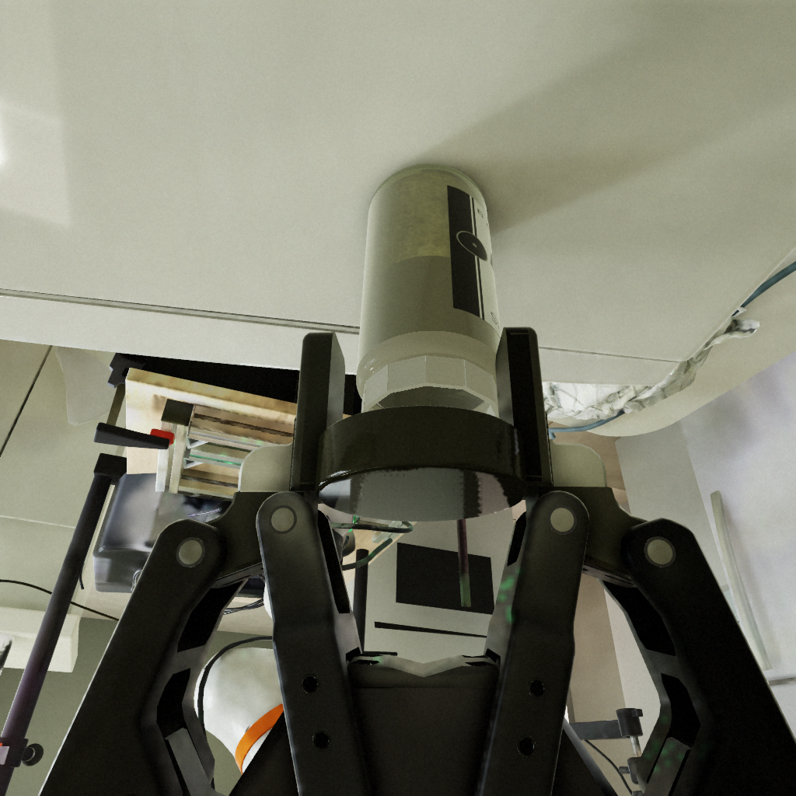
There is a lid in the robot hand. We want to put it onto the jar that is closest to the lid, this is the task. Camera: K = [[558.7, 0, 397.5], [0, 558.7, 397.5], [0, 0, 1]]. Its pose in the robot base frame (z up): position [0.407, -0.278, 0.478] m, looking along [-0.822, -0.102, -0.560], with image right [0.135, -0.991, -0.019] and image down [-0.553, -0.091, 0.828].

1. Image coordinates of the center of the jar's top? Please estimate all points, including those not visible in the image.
(430, 424)

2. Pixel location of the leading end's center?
(420, 446)

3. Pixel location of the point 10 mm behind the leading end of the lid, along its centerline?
(420, 490)

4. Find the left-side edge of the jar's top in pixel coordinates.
(360, 424)

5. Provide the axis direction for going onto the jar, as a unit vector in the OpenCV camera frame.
[0.02, -0.83, 0.56]

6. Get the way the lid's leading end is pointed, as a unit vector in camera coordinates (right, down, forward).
[0.00, -0.90, 0.43]

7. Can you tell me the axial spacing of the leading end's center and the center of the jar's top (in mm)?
19

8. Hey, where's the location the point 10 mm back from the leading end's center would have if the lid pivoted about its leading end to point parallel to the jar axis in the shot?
(420, 488)

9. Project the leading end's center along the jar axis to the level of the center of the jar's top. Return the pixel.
(419, 377)

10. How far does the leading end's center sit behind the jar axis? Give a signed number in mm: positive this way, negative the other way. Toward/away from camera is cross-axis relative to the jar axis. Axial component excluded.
-22

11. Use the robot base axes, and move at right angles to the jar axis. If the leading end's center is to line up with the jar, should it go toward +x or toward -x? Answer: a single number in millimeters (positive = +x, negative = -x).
-21

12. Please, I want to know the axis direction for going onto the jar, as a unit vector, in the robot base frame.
[0.00, 0.00, -1.00]

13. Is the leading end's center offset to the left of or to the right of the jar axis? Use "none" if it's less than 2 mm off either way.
left

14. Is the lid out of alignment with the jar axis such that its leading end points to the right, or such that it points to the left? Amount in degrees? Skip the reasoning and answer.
0 degrees

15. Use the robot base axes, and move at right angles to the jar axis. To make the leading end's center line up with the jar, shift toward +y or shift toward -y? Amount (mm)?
7 mm -y

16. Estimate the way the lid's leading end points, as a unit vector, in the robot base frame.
[0.15, 0.03, -0.99]

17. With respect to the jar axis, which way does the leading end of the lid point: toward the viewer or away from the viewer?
toward

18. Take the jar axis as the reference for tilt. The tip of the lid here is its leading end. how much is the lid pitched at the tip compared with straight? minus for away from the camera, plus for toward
+9°
